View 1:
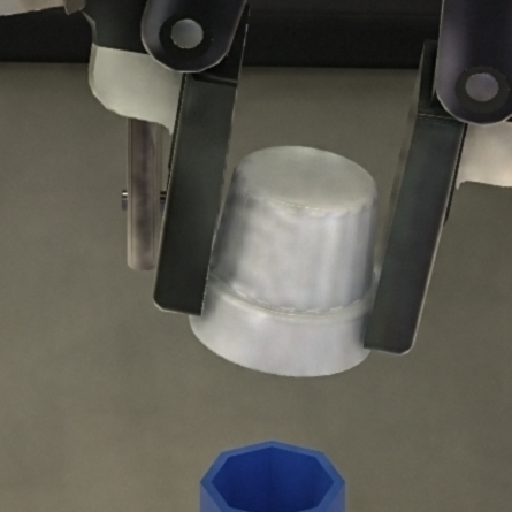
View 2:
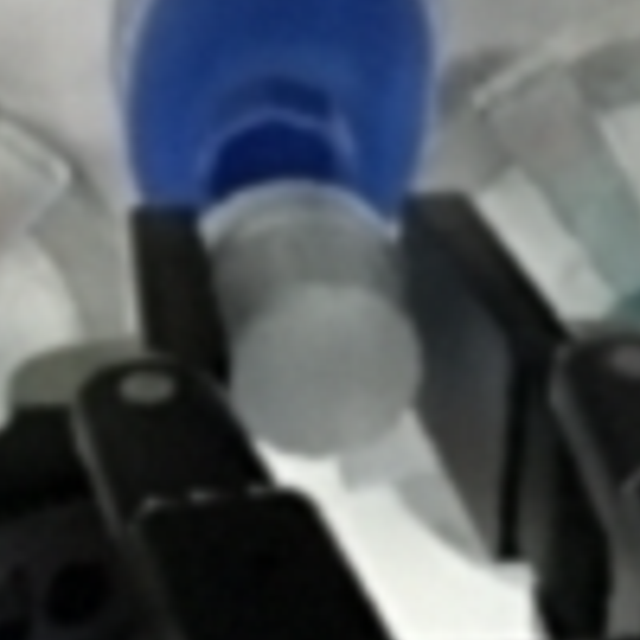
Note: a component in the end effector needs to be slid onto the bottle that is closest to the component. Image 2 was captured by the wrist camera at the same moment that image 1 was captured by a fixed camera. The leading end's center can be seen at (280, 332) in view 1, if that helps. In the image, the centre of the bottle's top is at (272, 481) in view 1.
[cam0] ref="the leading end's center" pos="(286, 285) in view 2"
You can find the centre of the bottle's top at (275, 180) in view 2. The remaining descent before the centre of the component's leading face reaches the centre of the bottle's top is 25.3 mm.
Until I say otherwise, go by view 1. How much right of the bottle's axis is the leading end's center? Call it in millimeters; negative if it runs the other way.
1.1
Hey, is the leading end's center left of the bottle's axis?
no
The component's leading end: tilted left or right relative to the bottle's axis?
left
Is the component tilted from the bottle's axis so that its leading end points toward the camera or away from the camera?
toward
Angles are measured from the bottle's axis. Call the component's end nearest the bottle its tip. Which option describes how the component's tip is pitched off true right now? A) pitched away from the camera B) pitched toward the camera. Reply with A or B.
B
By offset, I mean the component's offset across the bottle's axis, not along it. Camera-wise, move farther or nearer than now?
Farther
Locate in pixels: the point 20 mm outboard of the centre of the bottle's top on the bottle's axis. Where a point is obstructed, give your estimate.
(272, 358)
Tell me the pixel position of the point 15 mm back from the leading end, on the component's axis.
(298, 233)
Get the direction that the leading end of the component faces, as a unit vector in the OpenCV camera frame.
[-0.15, 0.87, 0.48]
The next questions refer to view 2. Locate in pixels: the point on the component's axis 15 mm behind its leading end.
(310, 340)
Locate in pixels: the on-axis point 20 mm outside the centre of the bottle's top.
(275, 250)
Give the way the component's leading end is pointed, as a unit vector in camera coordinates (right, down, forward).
[-0.01, -0.32, 0.95]
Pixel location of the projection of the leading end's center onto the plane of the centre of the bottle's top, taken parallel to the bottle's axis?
(285, 194)
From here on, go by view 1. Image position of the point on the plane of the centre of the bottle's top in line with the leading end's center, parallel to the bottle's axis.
(279, 488)
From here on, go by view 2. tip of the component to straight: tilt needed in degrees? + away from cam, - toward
-5°
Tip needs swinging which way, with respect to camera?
Toward the camera.
